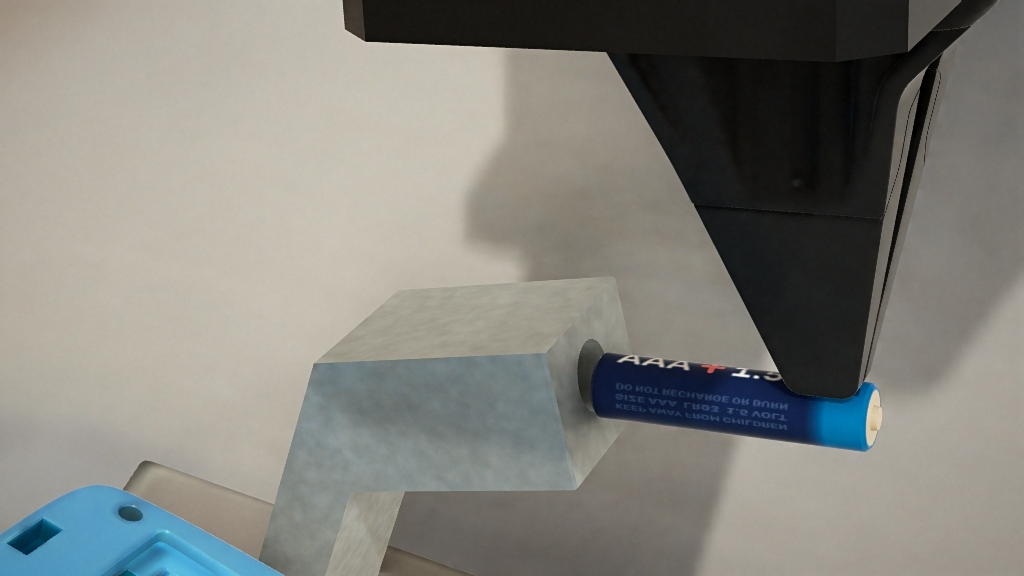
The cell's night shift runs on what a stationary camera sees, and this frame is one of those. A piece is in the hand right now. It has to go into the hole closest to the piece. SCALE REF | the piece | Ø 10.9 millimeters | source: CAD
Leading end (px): [601, 384]
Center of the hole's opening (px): [593, 375]
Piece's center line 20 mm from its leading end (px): [716, 398]
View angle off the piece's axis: 69.2 degrees
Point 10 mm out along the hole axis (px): [648, 373]
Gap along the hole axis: 0.0013 m
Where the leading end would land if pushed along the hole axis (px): [593, 384]
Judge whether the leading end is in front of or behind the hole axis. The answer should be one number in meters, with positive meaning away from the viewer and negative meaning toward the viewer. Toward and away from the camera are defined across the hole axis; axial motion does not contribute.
+0.0002
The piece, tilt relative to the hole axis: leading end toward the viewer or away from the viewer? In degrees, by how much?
Toward, 3.6 degrees
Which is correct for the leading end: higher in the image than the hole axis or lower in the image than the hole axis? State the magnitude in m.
Lower, 0.0016 m
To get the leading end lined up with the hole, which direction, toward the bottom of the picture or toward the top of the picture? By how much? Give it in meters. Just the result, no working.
Up, 0.0016 m
